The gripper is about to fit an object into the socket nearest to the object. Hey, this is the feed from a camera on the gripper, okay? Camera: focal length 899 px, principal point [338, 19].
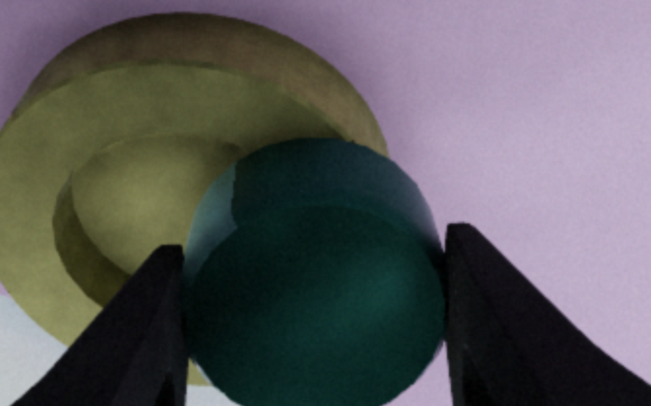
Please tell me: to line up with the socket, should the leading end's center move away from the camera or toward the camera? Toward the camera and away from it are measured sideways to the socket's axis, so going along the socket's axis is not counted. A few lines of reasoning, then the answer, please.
Leading end at [313, 250], socket at [184, 242]
Gap along the axis ≈ 4.0 mm
Pushed straight in, it lands at [314, 230]
Its miss has a component of 32.8 px toward the camera
Scale that way ≈ 5.46 px/mm
Offset = 32.8 / 5.46 = 6.0 mm
So: away
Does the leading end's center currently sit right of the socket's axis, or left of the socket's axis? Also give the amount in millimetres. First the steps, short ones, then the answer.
Leading end at [313, 250], socket at [184, 242]
Gap along the axis ≈ 4.0 mm
Pushed straight in, it lands at [314, 230]
Its miss has a component of 126.0 px right
Scale that way ≈ 7.08 px/mm
Offset = 126.0 / 7.08 = 17.8 mm
So: right, 17.8 mm
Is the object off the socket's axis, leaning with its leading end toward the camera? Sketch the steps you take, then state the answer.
Leading end at [313, 250]
10 mm back along its center line: [315, 294]
If it were straight, that would be at [308, 304]
The difference has a component of 10.3 px toward the camera
At about 5.92 px/mm, that's 10.3 / 5.92 = 1.7 mm
Its back end leans asin(1.7 / 10) = 10° that way, so its leading end points away from the camera
So: no
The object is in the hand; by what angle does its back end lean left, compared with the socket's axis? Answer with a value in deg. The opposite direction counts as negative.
-3
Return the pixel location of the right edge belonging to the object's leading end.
[434, 267]
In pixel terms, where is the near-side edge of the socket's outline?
[199, 134]
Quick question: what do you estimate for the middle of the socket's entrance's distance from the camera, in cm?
13.4 cm
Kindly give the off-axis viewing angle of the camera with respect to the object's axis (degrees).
32°
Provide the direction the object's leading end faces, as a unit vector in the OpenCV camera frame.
[-0.05, -0.31, 0.95]
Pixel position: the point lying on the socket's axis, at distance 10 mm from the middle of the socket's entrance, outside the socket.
[170, 293]
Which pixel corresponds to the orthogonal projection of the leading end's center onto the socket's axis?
[179, 261]
